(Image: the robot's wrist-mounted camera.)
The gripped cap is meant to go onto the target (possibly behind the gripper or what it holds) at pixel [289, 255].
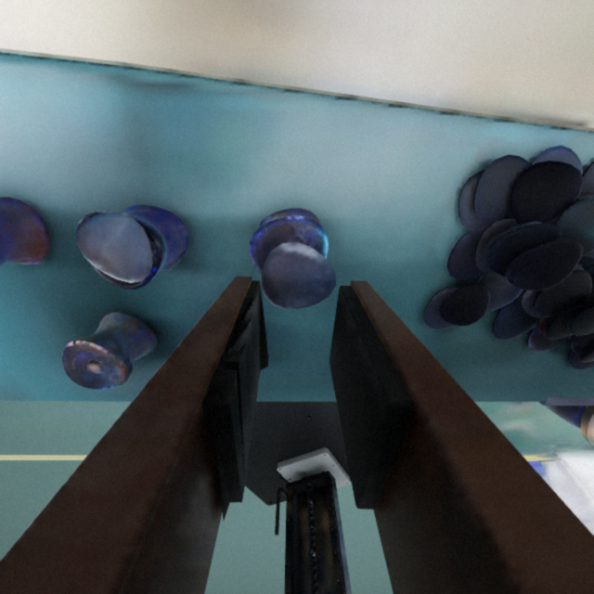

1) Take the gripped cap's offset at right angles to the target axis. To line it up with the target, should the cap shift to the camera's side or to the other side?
the camera's side
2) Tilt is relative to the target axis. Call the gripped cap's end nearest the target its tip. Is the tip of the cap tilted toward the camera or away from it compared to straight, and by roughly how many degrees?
Toward the camera, 7°
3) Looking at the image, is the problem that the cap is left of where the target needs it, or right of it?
It's right of it.
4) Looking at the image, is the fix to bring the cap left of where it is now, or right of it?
The fix is to bring it left.
